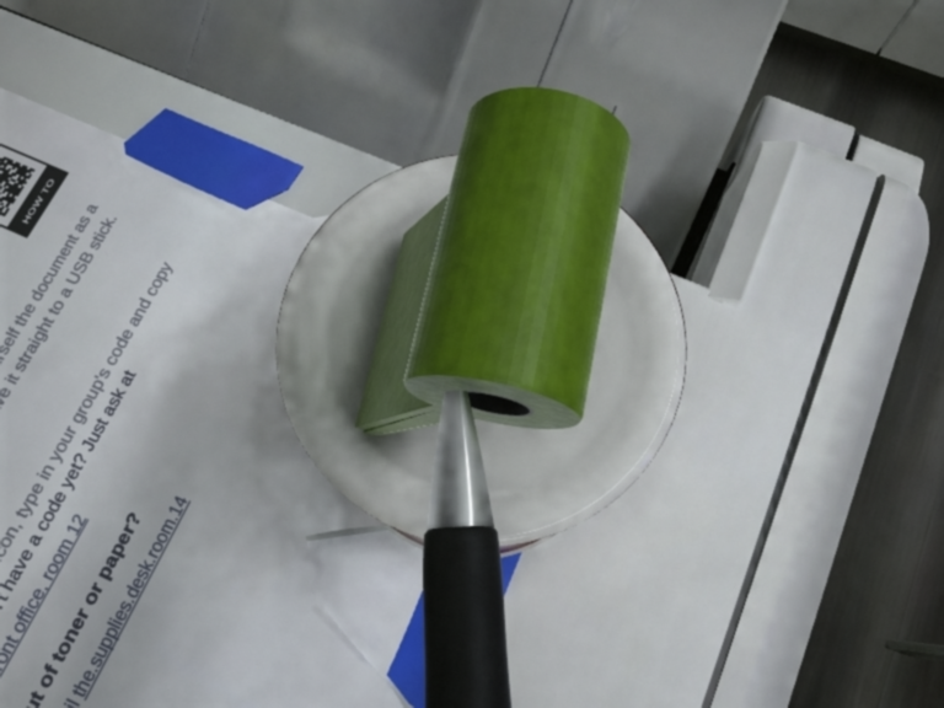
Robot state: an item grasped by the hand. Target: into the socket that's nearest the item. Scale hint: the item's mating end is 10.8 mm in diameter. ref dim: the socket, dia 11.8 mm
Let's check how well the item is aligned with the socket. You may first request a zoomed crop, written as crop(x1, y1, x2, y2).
crop(230, 270, 620, 660)
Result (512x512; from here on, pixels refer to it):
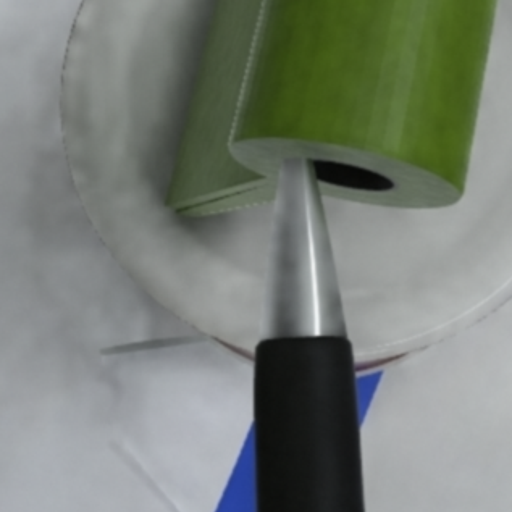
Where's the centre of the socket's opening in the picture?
(344, 175)
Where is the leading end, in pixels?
(296, 160)
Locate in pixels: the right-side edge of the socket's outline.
(393, 186)
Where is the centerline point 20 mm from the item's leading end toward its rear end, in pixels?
(304, 350)
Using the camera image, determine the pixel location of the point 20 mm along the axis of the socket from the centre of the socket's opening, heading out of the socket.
(308, 347)
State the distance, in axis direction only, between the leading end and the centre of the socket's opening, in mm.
1.5
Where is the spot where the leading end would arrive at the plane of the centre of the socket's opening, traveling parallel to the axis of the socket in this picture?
(299, 147)
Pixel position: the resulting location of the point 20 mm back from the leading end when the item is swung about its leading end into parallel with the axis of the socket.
(255, 345)
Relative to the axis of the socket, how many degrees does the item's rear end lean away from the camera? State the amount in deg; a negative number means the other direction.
0.0
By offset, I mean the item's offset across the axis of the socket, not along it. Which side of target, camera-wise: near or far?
Near.
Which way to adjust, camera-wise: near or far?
Far.
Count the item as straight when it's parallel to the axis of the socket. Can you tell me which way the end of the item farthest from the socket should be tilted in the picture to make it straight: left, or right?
Left
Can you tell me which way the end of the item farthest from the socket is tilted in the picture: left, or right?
Right
